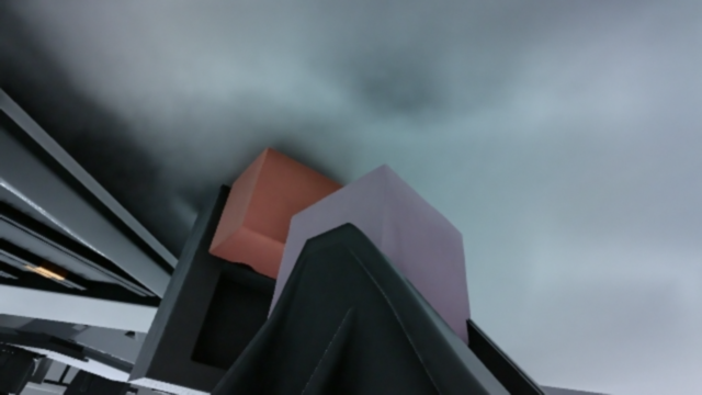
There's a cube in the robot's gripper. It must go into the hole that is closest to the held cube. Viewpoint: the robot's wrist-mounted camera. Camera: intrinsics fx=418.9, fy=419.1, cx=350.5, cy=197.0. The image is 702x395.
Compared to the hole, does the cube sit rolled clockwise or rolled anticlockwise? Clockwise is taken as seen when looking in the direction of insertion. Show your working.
Across its leading end, its midline runs from (317, 356) to (333, 245)
Matched to the hole, that would run from (319, 357) to (331, 244)
So it's rolled about 3° clockwise
=> clockwise
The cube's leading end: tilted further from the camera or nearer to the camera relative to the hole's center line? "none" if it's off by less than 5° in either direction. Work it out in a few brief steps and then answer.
If it were straight, the cube would be seen about 32° from end-on
It's seen about 48° from end-on
Its tail end leans 48 - 32 = 16° further from the camera, so its leading end points nearer to the camera
=> nearer
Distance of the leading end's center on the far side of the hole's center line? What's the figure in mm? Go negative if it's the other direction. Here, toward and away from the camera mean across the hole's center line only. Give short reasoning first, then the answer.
Leading end at (326, 295), hole at (255, 323)
Gap along the axis ≈ 52.6 mm
Pushed straight in, it lands at (254, 322)
Its miss has a component of 1.0 px nearer to the camera
Scale that way ≈ 2.61 px/mm
Offset = 1.0 / 2.61 = 0.4 mm
=> -0.4
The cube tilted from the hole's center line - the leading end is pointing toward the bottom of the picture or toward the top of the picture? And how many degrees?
0°
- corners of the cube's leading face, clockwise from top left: (290, 216), (370, 271), (363, 378), (263, 330)
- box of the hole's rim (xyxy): [189, 261, 309, 387]
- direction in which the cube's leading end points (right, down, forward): [-0.73, 0.40, 0.55]
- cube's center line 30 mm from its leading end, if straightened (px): (394, 269)
